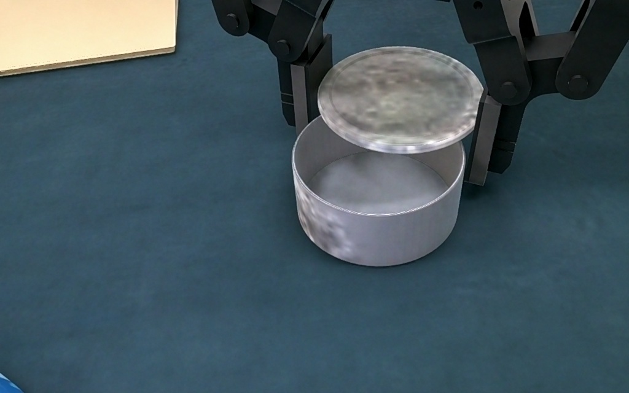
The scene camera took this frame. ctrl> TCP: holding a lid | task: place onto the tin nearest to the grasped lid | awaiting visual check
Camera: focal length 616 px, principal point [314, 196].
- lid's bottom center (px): [399, 98]
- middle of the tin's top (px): [377, 152]
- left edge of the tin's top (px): [291, 149]
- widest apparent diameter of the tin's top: 173 px
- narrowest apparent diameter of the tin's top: 114 px
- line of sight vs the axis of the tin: 48°
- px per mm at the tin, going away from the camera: 2.0
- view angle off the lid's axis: 53°
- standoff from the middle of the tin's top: 3 mm
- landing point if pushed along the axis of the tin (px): [399, 105]
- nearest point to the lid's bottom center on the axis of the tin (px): [377, 145]

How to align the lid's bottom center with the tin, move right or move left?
left

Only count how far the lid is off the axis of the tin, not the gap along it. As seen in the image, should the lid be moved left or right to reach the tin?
Left

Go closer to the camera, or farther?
Closer.

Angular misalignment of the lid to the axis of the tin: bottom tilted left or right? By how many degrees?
left, 1°

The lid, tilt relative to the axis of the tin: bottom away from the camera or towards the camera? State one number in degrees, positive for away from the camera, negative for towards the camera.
1
